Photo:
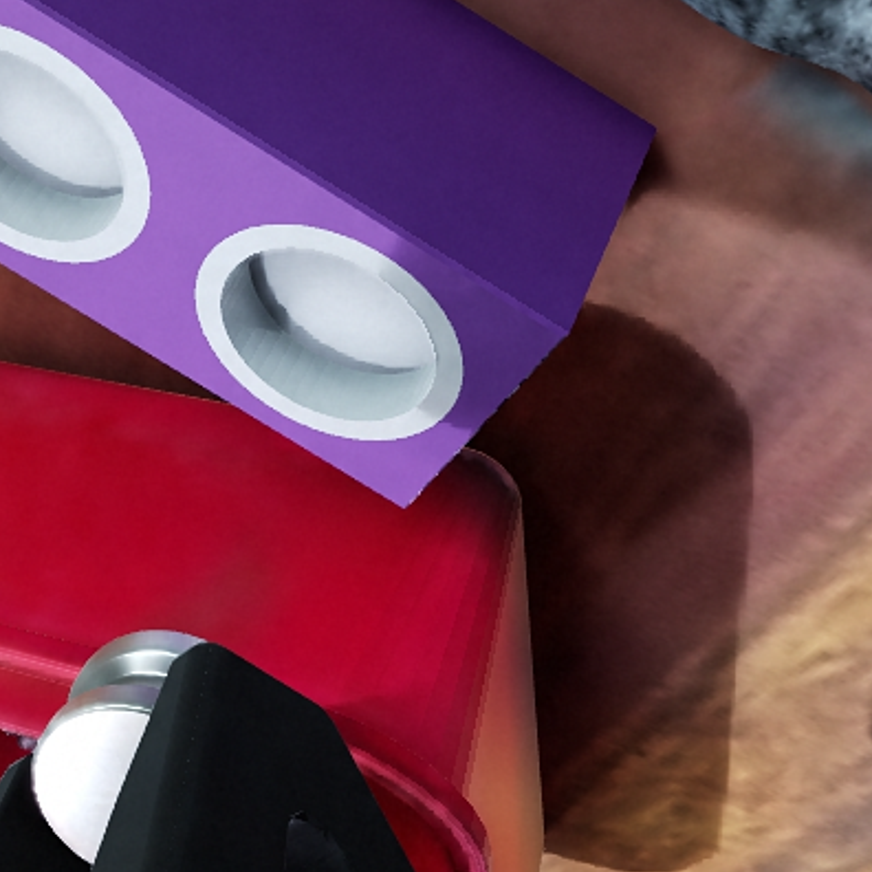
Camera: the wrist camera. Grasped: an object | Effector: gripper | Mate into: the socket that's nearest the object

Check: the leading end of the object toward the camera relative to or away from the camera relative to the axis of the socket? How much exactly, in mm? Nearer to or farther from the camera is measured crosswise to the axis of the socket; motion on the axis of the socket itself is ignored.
Away, 6.0 mm
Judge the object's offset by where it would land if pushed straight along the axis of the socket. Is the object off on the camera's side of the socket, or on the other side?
the other side
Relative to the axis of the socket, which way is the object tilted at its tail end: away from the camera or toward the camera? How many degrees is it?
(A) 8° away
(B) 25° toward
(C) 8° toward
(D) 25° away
B
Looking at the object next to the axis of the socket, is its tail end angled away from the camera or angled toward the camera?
Toward
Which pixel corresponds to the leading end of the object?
(175, 717)
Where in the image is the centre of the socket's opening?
(326, 338)
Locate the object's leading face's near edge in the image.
(216, 642)
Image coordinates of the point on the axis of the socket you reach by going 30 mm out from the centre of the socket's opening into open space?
(186, 592)
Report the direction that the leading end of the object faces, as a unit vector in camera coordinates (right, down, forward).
[0.23, -0.46, 0.86]
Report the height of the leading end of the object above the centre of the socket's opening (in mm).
37.2 mm
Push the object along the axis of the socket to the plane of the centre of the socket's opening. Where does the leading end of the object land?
(344, 396)
